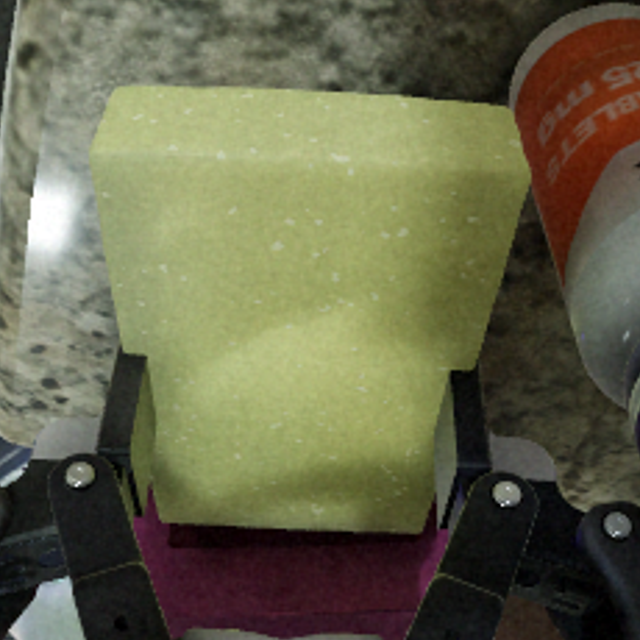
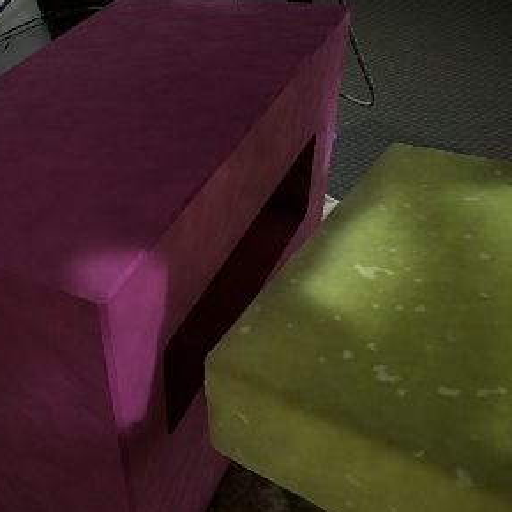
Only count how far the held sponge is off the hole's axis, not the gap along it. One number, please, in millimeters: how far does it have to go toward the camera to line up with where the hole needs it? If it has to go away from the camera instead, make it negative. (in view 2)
-1.6 mm
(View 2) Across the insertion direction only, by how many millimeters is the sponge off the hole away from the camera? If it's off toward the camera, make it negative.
-1.6 mm
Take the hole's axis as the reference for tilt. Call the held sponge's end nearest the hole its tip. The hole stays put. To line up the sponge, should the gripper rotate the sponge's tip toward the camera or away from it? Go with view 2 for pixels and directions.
Rotate the tip 8° toward the camera.
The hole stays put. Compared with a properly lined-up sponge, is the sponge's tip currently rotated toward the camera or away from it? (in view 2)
The tip is rotated 8° away from the camera.
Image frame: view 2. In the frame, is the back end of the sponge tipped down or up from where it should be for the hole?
down
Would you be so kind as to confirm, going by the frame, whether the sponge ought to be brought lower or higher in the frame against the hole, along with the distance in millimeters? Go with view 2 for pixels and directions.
Lower, 0.9 mm
